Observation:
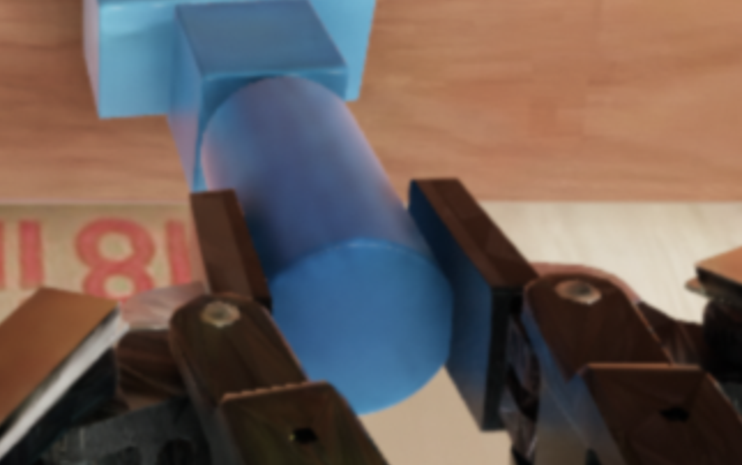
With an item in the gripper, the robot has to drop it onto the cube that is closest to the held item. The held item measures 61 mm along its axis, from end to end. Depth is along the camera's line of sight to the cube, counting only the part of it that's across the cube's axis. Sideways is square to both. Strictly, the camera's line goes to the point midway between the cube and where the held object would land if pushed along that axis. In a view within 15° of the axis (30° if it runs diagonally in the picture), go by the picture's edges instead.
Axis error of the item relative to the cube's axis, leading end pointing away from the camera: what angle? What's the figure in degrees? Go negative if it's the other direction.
13
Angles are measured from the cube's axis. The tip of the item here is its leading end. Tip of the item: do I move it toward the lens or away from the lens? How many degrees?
Toward the lens, 13°
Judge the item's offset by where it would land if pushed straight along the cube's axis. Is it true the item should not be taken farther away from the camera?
No
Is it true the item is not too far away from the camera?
Yes
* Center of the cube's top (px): (269, 138)
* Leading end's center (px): (279, 148)
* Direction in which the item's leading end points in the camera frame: [-0.03, -0.41, 0.91]
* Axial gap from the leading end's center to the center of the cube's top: 0.007 m
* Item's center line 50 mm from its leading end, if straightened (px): (364, 342)
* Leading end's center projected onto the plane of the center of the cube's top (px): (269, 127)
